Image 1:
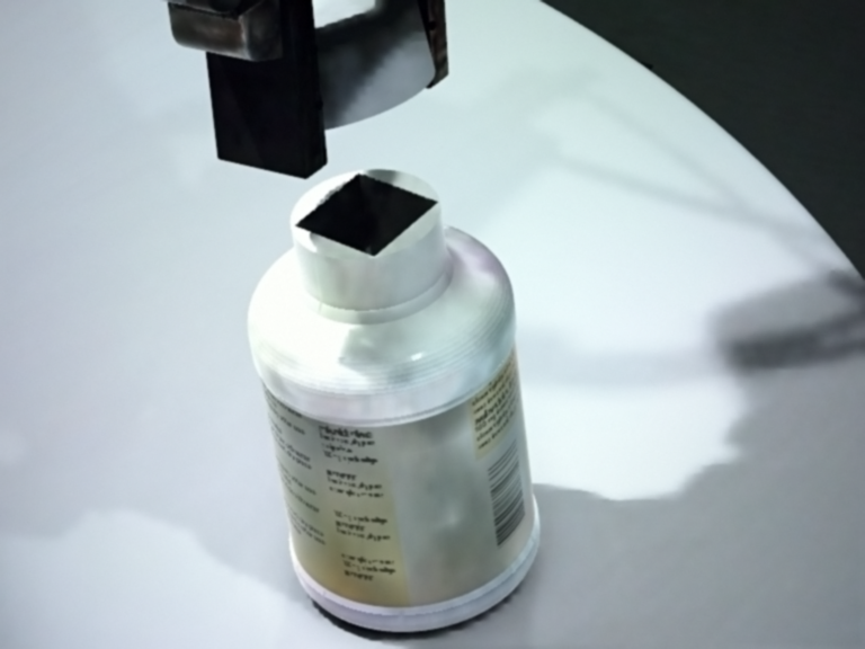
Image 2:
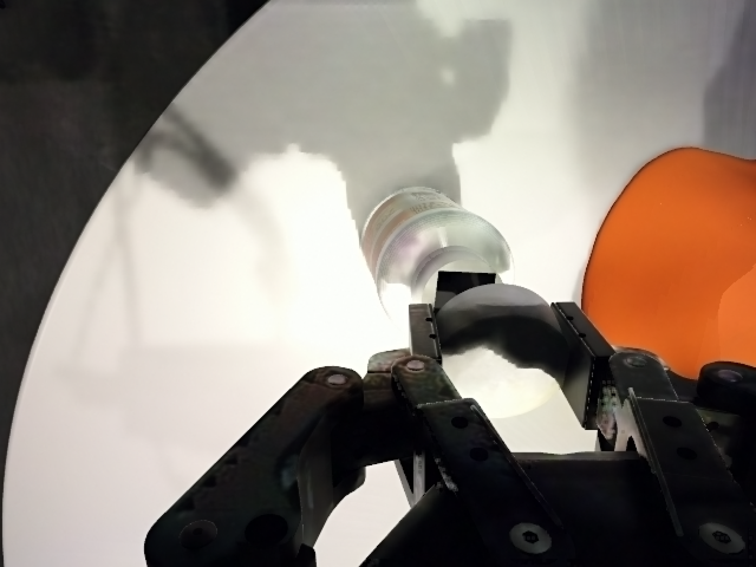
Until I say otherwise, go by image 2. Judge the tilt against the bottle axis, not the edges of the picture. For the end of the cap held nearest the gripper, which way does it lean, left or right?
left

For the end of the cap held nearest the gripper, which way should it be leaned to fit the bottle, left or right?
right

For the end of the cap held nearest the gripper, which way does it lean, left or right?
left

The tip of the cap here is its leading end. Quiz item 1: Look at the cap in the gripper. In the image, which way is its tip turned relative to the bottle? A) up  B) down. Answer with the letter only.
A

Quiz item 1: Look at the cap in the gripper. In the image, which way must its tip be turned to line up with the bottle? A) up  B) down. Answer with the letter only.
B

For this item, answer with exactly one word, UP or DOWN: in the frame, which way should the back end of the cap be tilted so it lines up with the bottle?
UP

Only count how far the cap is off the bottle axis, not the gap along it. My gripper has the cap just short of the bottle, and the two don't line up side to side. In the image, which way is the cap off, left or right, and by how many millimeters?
Right, 1 mm

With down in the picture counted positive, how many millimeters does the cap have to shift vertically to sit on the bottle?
-1 mm

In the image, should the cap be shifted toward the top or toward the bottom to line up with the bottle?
Toward the top

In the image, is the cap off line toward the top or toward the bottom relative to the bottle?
Toward the bottom
